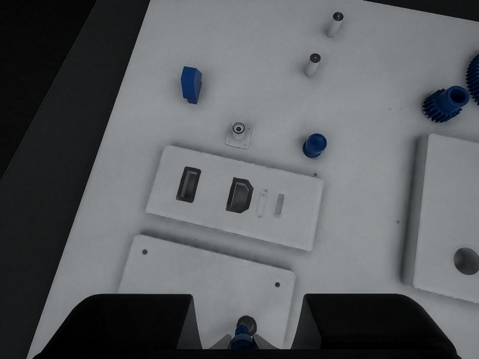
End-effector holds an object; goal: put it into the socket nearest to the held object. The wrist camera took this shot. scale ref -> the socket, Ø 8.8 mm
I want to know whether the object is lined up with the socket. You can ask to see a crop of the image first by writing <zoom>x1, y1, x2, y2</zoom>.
<zoom>200, 259, 300, 359</zoom>
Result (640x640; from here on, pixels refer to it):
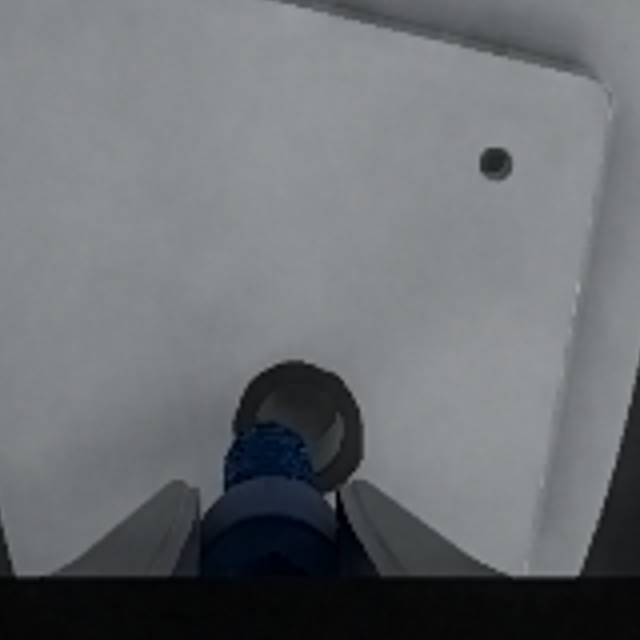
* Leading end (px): (268, 467)
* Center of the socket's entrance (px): (298, 431)
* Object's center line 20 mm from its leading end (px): (271, 558)
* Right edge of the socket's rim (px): (343, 430)
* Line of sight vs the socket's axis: 17°
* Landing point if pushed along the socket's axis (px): (268, 431)
